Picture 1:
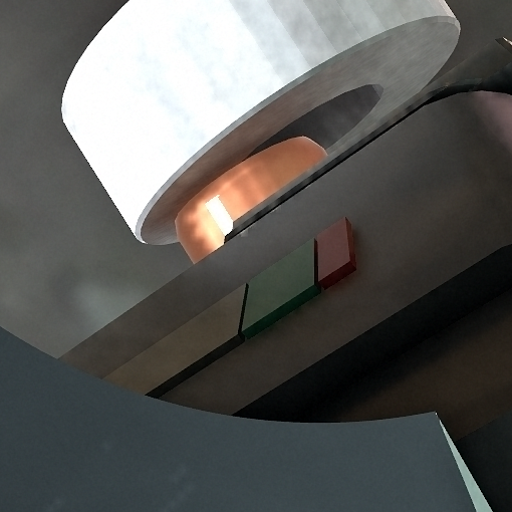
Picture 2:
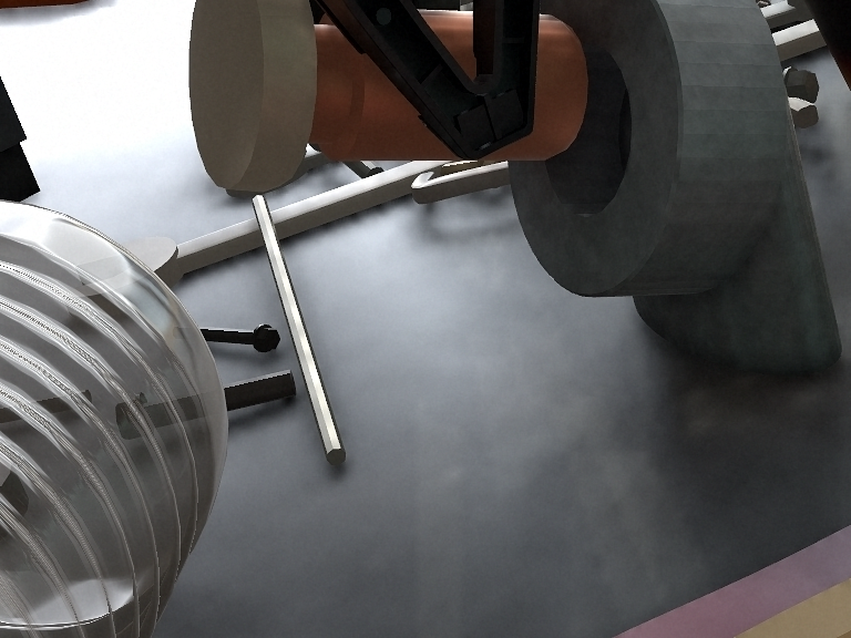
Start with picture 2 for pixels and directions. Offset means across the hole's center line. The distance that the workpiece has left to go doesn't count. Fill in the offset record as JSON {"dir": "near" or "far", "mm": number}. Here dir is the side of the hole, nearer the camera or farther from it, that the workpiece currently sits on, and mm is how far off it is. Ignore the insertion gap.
{"dir": "far", "mm": 9}
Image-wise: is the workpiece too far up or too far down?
Too far up
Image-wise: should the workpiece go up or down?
Down
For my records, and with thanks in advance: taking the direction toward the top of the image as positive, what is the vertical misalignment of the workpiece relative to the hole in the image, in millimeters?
+7 mm
